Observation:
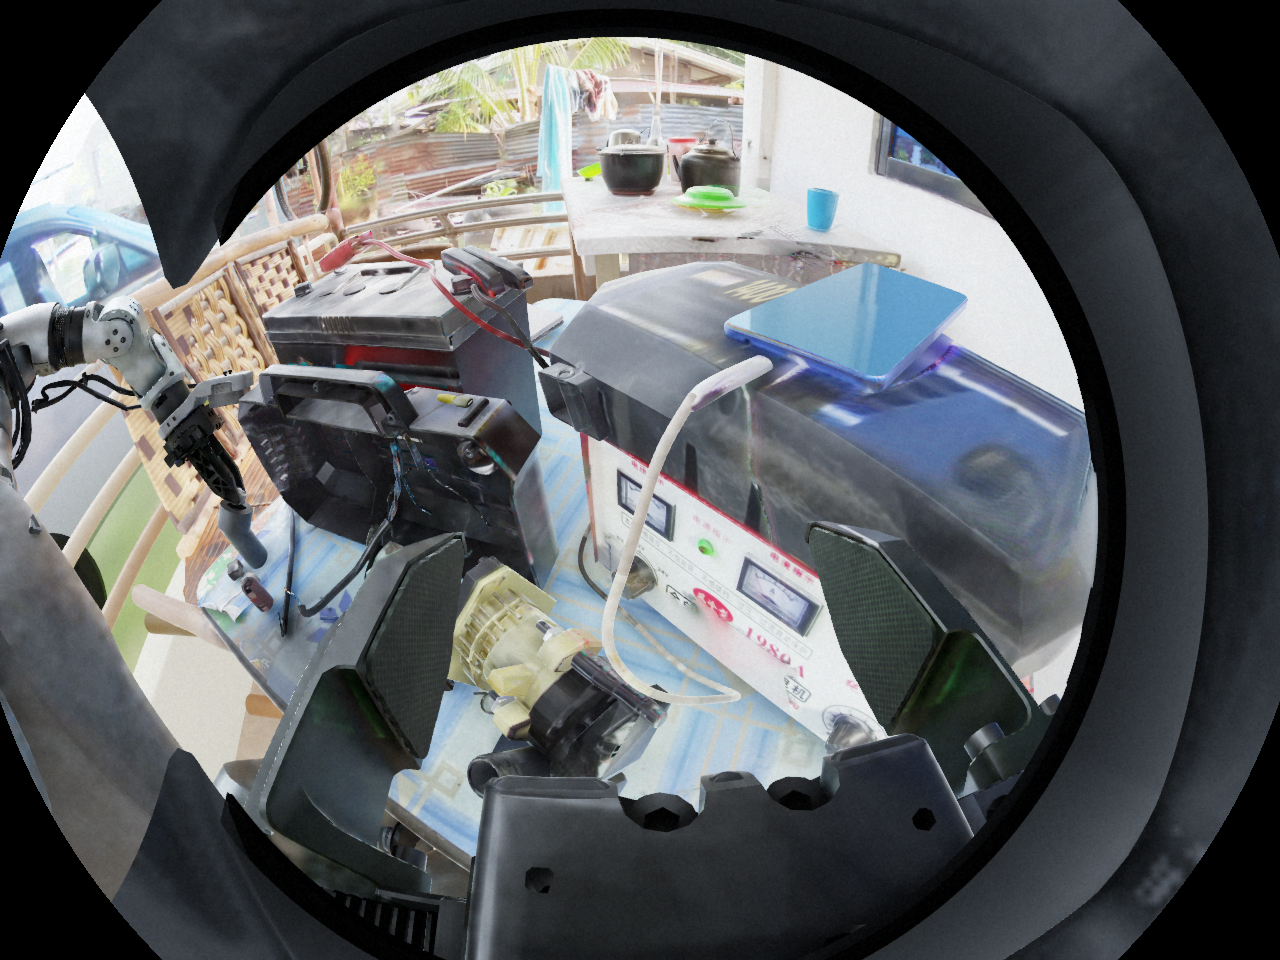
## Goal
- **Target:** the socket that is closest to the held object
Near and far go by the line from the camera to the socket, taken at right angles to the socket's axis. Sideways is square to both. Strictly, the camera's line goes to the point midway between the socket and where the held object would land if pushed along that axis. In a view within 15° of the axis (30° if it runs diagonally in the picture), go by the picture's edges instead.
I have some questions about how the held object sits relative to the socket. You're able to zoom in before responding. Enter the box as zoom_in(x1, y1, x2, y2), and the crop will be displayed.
zoom_in(190, 440, 290, 540)
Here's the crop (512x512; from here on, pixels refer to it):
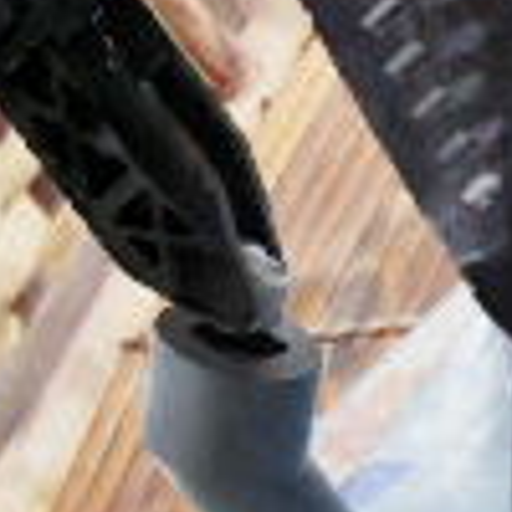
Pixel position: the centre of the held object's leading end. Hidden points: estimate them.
[231, 313]
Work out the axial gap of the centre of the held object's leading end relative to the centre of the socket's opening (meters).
0.0047
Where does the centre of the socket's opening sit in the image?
[238, 338]
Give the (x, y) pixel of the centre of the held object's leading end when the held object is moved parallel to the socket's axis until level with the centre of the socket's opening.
[228, 334]
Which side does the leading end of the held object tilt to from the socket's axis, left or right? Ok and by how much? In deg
4° left
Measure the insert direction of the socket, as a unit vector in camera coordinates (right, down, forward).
[-0.38, 0.92, 0.08]
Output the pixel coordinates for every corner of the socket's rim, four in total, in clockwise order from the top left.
[181, 327], [239, 313], [296, 350], [238, 365]
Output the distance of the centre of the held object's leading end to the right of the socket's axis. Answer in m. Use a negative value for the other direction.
-0.0025
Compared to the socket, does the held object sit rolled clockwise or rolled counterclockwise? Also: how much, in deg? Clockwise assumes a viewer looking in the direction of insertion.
Hard to tell from this view: somewhere between 19° clockwise and 11° counterclockwise. I'd look again from closer, or from another side.
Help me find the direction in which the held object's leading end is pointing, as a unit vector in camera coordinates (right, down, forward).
[-0.43, 0.90, 0.04]
